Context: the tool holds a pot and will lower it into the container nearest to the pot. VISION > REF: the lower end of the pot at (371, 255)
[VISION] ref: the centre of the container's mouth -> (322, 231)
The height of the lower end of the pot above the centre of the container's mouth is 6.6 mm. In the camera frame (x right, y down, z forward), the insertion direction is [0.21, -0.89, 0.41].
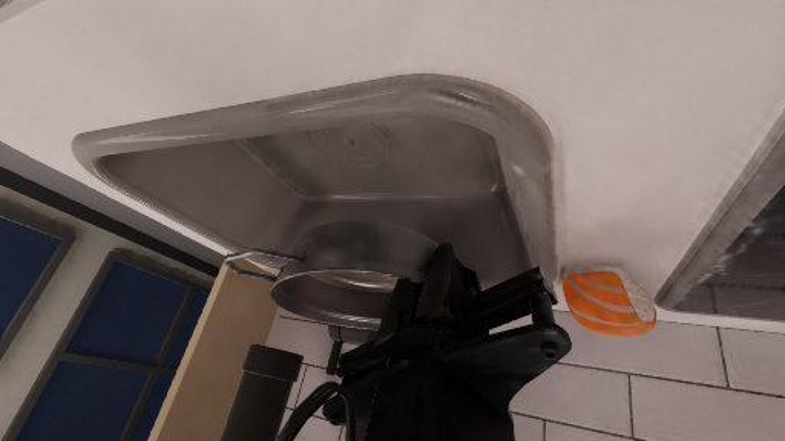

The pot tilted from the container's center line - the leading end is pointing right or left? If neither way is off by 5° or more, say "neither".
Left
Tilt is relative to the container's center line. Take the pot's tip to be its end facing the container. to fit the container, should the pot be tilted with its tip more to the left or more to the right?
right
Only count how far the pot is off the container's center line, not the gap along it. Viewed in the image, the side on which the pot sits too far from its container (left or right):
Right
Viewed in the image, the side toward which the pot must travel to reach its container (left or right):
Left
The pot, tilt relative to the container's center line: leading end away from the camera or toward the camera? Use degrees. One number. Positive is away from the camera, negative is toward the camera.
7
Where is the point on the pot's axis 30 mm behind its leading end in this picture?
(365, 306)
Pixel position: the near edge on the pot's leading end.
(386, 220)
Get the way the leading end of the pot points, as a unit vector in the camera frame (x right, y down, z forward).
[0.07, -0.86, 0.50]
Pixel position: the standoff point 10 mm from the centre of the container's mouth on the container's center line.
(317, 247)
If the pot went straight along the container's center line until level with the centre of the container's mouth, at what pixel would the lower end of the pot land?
(374, 244)
